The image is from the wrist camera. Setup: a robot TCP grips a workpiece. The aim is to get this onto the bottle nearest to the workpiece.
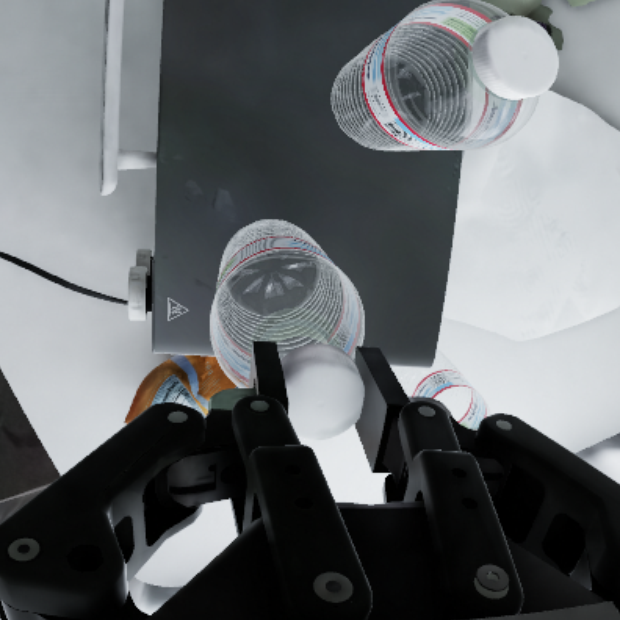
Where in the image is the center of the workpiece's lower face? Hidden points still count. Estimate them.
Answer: (315, 384)
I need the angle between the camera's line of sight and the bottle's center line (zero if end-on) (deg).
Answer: 21
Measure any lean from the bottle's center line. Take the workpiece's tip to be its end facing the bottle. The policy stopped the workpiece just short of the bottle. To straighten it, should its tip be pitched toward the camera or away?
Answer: Its tip should be pitched away from the camera.
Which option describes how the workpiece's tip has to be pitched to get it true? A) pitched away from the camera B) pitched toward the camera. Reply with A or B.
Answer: A
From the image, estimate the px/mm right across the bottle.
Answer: 3.0
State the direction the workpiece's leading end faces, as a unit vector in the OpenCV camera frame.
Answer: [0.00, -0.47, 0.88]
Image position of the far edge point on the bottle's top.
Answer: (306, 396)
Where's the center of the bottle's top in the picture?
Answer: (296, 359)
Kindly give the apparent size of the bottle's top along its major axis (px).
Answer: 83
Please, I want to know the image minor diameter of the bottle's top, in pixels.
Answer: 75
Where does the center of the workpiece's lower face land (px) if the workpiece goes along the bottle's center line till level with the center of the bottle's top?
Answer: (307, 357)
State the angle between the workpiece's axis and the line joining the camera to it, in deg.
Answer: 31
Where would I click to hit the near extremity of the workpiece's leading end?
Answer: (304, 345)
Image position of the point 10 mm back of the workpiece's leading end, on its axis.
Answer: (320, 401)
